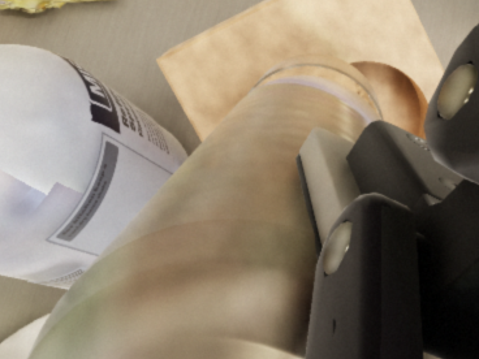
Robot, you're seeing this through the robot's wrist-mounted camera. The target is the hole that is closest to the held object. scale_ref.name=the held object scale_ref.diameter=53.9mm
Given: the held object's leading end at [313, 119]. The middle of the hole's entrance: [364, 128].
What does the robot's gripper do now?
Tilt the held object's back end 5.9° to the right, pivoting on its leading end. Move the held object 22 mm to the right and 6 mm toward the bottom of the picture. Then slide it straight in.
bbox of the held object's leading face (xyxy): [247, 53, 381, 184]
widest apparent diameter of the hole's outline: 136 px
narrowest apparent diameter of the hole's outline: 130 px
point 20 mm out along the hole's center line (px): [371, 140]
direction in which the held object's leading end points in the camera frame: [0.04, -0.14, 0.99]
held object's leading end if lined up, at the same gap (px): [368, 134]
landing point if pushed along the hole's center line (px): [312, 114]
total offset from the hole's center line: 23 mm
